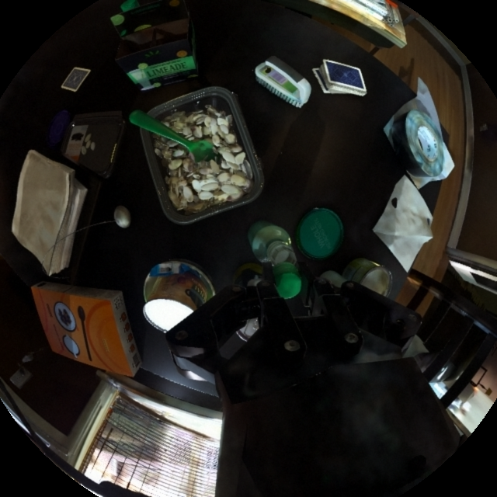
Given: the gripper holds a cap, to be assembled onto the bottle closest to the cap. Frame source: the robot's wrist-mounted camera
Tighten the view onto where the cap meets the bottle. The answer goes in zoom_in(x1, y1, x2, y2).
zoom_in(240, 220, 340, 320)
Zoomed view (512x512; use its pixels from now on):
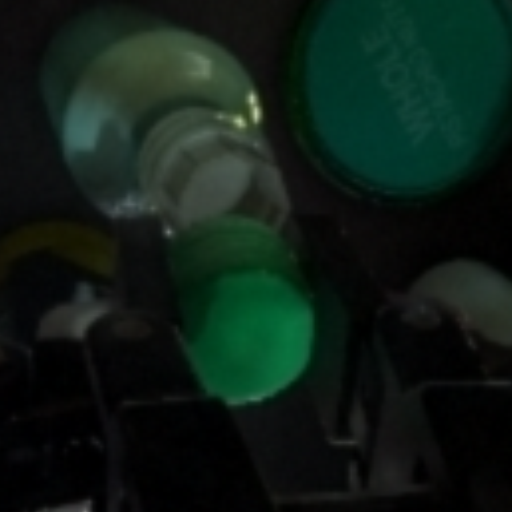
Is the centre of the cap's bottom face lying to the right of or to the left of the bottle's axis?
left
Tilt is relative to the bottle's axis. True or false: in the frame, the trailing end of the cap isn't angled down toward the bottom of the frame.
False
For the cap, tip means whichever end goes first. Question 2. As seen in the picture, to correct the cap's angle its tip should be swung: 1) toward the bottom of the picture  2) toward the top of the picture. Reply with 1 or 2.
1
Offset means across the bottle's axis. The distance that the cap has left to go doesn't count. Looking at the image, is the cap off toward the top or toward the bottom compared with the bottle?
It's off toward the bottom of the image.
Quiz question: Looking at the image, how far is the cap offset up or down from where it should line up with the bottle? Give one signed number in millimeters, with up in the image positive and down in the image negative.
-11.6 mm
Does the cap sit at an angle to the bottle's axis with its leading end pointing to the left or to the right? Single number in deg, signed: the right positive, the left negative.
4.6
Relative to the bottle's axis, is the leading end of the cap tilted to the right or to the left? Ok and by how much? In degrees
right, 4.6 degrees
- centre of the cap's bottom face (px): (224, 281)
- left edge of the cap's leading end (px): (152, 281)
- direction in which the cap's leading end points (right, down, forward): [0.02, -0.32, 0.95]
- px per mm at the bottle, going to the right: 5.6
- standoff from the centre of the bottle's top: 4.7 mm
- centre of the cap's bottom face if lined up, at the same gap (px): (241, 215)
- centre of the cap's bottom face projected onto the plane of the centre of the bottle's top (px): (218, 272)
